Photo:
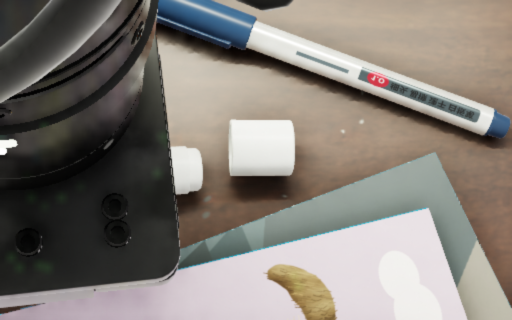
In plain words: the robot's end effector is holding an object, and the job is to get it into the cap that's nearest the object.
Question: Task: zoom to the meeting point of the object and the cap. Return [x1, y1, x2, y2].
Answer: [130, 90, 300, 260]
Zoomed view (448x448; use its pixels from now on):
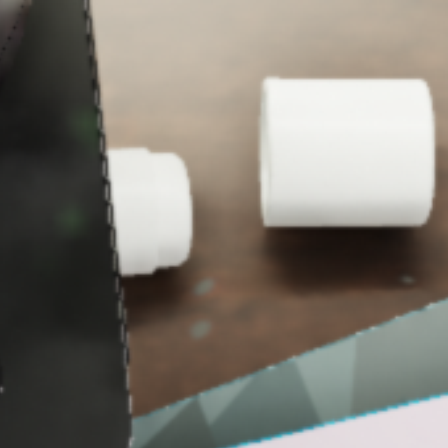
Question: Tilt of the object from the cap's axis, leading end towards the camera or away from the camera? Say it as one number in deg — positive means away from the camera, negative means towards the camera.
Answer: 10
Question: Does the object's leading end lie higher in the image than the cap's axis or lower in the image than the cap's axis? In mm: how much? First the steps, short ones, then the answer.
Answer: Leading end at [181, 209], cap at [264, 152]
Gap along the axis ≈ 10.9 mm
Pushed straight in, it lands at [263, 208]
Its miss has a component of 55.8 px down in the image
Scale that way ≈ 7.59 px/mm
Offset = 55.8 / 7.59 = 7.4 mm
Answer: 7.4 mm lower
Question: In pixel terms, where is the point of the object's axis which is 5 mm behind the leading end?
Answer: [144, 211]
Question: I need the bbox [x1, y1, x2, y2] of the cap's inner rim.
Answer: [260, 88, 268, 216]
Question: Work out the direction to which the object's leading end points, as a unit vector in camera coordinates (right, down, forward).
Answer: [0.97, -0.05, 0.25]
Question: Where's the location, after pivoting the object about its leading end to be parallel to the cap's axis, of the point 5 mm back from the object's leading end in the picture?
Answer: [143, 209]
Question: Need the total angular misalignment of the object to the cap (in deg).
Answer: 10
